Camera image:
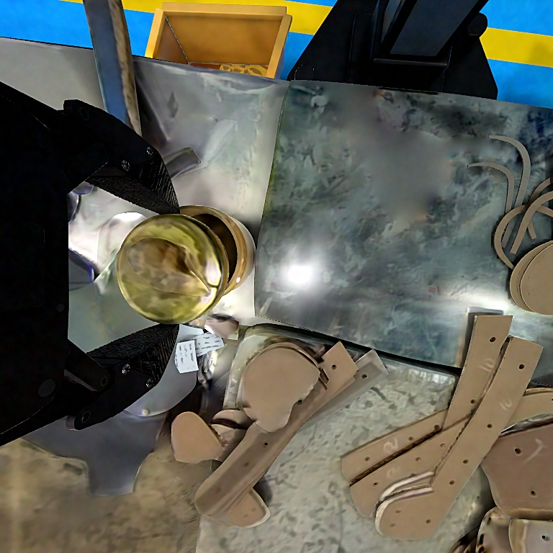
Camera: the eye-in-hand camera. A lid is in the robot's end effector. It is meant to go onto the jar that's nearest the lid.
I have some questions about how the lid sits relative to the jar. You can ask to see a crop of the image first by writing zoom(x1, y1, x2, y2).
zoom(60, 130, 260, 330)
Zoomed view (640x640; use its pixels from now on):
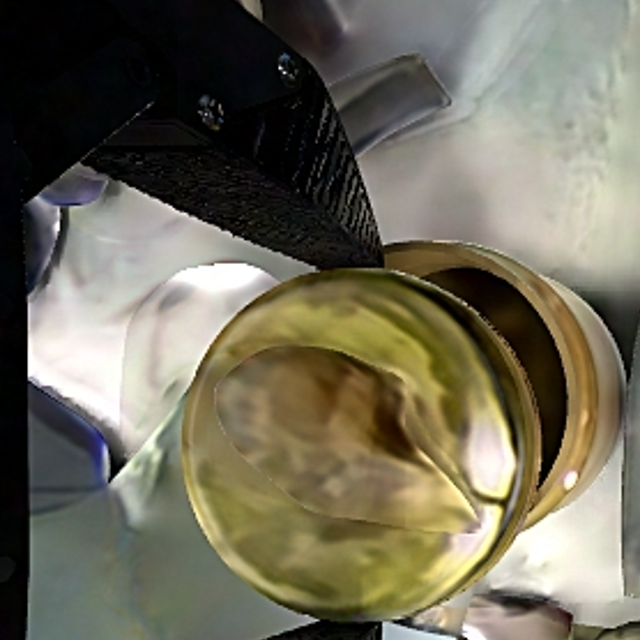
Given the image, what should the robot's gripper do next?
Tilt the lid's rear end 6° toward the bottom of the picture, pivoting on its leading end. Move the lid 10.0 mm toward the top of the picture and 10.9 mm toward the viewer. Then guide it straight on.
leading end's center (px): (372, 446)
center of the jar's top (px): (423, 399)
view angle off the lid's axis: 26°
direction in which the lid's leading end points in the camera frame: [0.05, -0.01, 1.00]
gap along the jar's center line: 8.5 mm
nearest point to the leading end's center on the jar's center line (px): (408, 400)
